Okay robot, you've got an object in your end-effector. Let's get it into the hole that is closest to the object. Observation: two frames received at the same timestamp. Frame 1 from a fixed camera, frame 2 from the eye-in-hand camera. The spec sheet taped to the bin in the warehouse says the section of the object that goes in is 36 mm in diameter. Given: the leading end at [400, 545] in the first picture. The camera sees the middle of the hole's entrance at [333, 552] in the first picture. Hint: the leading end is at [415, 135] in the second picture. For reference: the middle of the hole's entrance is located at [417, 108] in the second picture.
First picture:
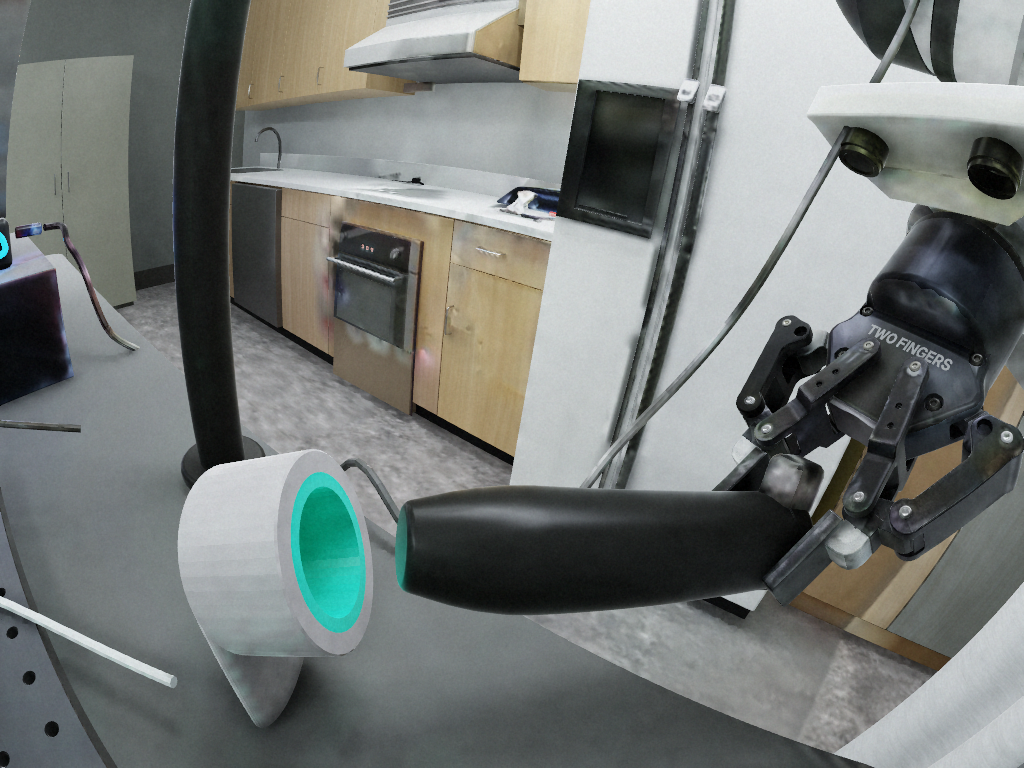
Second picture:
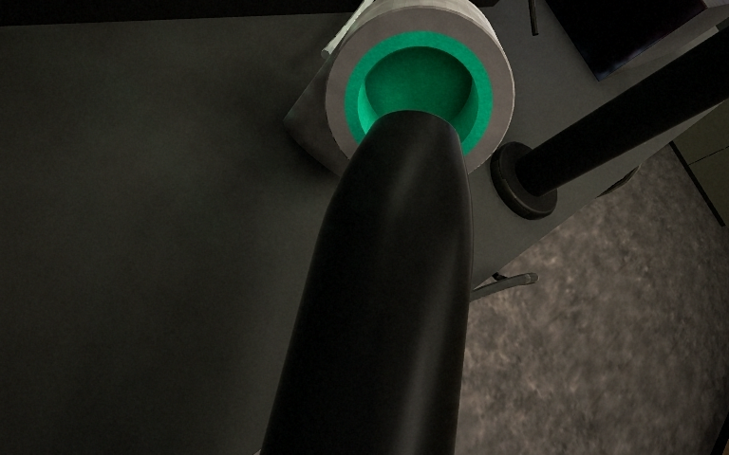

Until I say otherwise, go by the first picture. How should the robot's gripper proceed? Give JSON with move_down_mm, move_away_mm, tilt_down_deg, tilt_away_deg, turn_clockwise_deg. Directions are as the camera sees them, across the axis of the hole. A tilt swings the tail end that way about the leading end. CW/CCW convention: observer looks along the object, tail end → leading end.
{"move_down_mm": -0.3, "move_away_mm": 0.3, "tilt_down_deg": -11, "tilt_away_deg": -27, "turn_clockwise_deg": 0}
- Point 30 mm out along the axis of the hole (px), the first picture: [433, 540]
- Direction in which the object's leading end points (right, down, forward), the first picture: [-0.93, -0.13, -0.33]
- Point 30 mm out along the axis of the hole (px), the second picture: [415, 151]
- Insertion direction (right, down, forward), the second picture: [0.10, -0.59, 0.80]
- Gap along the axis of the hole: 20.7 mm
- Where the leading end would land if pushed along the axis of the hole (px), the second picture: [416, 107]
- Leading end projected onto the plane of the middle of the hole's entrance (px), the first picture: [332, 553]
